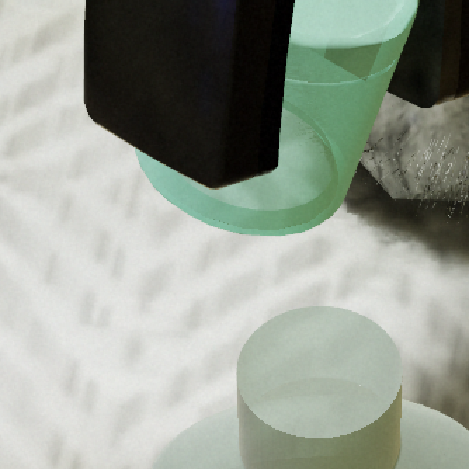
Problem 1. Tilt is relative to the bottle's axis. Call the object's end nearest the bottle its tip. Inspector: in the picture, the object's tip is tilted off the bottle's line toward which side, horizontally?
Left

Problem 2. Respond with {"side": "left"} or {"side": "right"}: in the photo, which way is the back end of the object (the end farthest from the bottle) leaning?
{"side": "right"}

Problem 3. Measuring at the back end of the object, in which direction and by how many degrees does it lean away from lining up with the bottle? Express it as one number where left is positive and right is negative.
-16°

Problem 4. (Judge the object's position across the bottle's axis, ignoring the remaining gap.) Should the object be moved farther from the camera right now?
No

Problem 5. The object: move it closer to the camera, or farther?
Closer

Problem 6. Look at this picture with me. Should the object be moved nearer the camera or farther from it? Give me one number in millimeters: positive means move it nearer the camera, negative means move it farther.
+9 mm

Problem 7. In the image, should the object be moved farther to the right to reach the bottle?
Yes

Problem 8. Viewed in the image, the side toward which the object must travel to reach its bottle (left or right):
Right

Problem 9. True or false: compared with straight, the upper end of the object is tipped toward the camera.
False
